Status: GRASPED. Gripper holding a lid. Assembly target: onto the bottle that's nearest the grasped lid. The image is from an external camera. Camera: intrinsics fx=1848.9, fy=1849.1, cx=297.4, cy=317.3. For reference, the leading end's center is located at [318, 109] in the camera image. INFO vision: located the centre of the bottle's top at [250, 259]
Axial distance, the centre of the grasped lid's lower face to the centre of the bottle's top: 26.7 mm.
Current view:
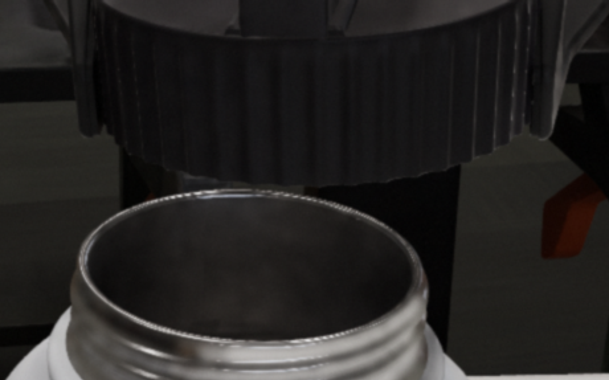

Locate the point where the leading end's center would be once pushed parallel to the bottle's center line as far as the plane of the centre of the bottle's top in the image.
[309, 259]
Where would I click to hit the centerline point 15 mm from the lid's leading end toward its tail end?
[315, 17]
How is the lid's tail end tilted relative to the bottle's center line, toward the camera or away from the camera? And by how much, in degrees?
away, 3°
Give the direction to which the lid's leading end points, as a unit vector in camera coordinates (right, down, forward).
[0.03, 0.90, 0.43]
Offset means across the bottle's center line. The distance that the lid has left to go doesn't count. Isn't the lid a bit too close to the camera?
No
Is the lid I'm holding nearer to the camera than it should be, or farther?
It's farther than it should be.
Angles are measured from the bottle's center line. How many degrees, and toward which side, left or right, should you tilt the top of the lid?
5 degrees, right
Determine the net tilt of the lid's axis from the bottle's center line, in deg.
5°
